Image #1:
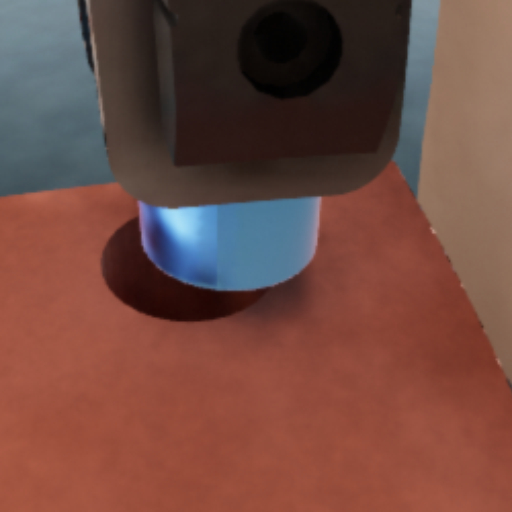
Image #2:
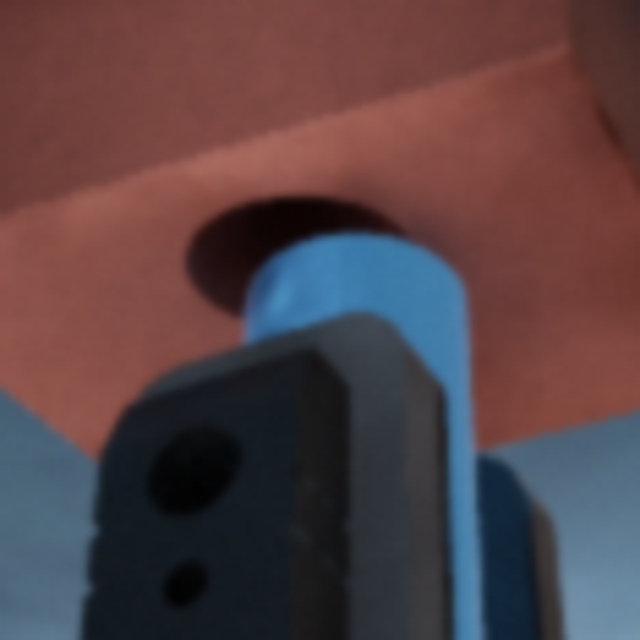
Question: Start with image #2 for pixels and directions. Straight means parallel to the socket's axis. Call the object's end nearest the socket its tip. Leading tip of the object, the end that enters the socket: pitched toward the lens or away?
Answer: Away
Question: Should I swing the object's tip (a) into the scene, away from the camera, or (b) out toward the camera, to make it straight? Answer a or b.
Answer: b
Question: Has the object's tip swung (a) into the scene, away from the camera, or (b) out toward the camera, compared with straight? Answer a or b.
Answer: a
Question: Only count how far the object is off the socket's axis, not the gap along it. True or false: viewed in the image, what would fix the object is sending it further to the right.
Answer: False
